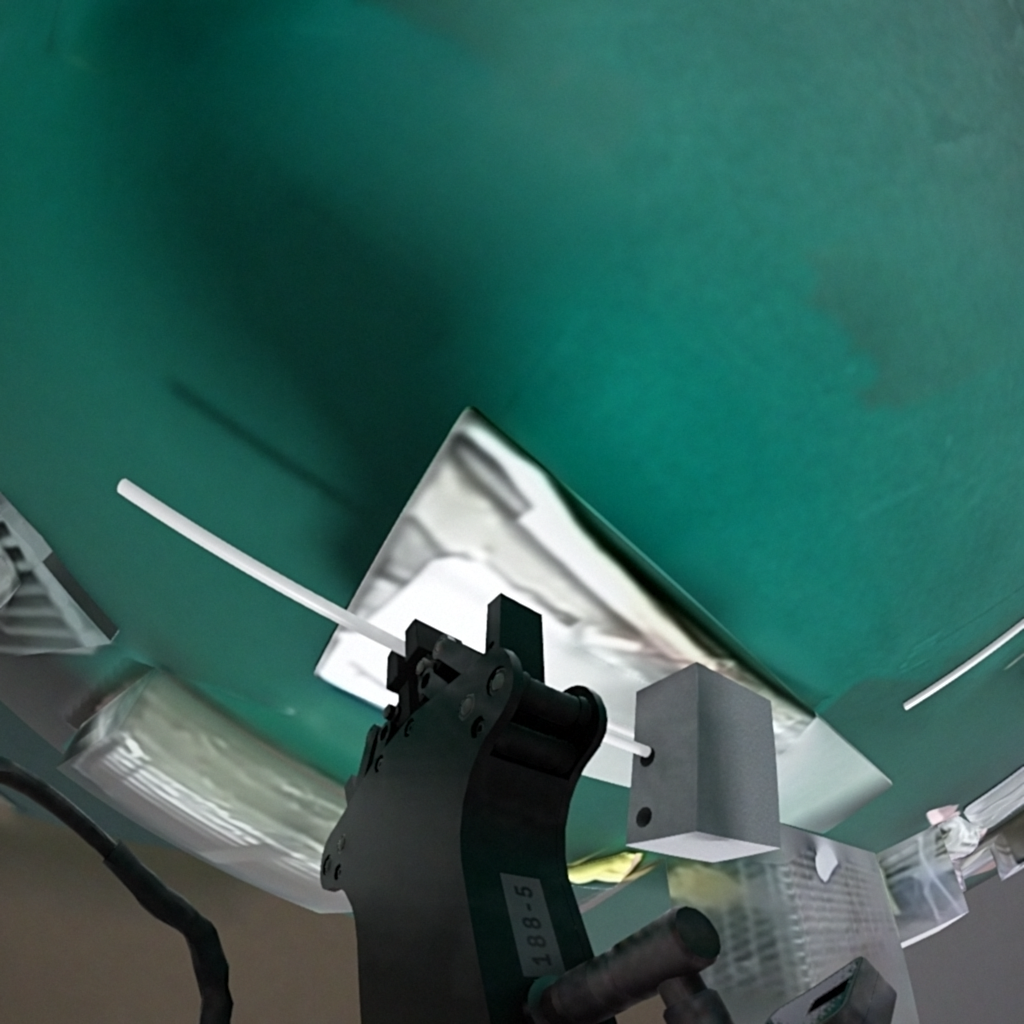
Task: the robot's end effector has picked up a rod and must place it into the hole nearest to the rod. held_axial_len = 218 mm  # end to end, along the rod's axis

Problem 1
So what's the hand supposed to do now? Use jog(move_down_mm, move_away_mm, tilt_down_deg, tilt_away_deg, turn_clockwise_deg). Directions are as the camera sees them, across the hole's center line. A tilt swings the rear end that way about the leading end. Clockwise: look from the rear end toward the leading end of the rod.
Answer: jog(2.1, 2.4, 0, 5, 0)
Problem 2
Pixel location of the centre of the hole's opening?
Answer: [647, 757]
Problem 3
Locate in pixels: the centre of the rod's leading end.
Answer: [647, 752]
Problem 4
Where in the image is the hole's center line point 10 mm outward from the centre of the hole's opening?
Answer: [630, 751]
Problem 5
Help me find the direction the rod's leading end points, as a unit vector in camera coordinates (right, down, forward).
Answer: [0.79, 0.50, 0.35]
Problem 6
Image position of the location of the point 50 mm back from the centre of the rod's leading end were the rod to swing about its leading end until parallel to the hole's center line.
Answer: [554, 715]
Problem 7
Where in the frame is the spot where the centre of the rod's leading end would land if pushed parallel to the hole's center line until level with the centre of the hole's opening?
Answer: [652, 753]
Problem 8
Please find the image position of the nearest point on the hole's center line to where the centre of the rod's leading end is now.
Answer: [642, 755]
